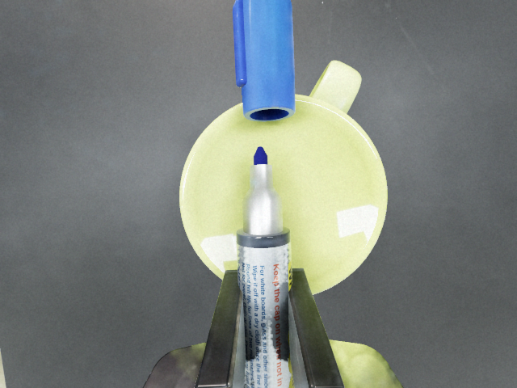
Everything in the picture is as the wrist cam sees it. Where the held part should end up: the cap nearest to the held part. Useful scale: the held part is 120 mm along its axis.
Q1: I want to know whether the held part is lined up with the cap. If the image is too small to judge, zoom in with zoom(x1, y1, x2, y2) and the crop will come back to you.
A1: zoom(200, 60, 390, 250)
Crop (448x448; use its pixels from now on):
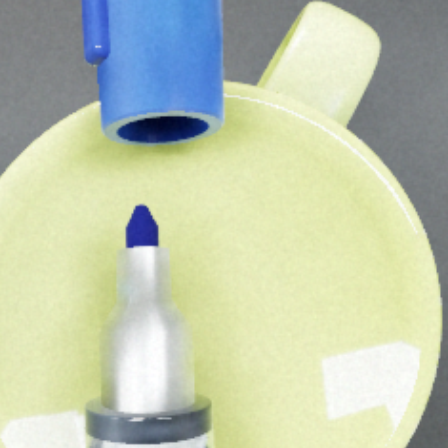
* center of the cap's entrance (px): [162, 130]
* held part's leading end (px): [141, 203]
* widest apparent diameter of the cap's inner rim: 92 px
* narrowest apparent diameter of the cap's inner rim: 26 px
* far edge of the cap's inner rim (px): [162, 142]
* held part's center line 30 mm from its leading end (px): [148, 420]
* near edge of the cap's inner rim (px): [163, 116]
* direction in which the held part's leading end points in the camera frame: [-0.04, -1.00, -0.04]
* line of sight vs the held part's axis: 79.2 degrees
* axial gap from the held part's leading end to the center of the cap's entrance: 10.7 mm
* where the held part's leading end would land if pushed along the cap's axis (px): [137, 123]

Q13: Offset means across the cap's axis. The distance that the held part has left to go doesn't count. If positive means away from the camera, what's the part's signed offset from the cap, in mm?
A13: -4.2 mm

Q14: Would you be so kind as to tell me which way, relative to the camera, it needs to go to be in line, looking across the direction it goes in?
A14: Away from the camera

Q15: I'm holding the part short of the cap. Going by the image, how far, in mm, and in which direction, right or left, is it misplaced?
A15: 3.5 mm, left
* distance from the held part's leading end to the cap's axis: 5.5 mm
